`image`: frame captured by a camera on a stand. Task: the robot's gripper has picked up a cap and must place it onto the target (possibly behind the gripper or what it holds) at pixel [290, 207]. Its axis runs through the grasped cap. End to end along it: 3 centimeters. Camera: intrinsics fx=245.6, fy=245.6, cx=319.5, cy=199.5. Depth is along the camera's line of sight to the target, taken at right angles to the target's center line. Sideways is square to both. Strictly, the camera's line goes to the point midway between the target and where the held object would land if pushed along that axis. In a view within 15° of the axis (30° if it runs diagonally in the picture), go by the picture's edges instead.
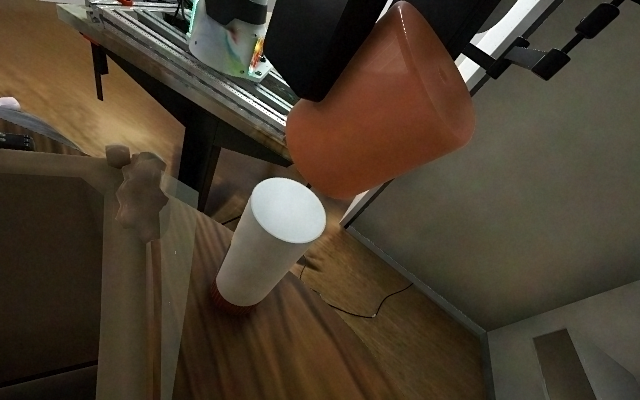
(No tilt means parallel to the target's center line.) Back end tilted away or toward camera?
toward
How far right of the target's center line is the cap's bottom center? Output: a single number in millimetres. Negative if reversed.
0.3
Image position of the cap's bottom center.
(330, 148)
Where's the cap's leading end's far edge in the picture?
(349, 124)
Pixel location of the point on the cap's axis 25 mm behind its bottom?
(418, 91)
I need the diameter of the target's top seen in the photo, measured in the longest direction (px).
81 px
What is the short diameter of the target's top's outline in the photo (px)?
59 px
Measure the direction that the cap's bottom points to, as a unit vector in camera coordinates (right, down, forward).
[-0.63, 0.28, 0.72]
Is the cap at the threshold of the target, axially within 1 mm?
No
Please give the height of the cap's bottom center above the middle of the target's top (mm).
26.7 mm
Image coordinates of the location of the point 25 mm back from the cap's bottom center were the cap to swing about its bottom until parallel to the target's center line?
(392, 53)
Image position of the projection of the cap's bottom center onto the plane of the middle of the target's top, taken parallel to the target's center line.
(291, 208)
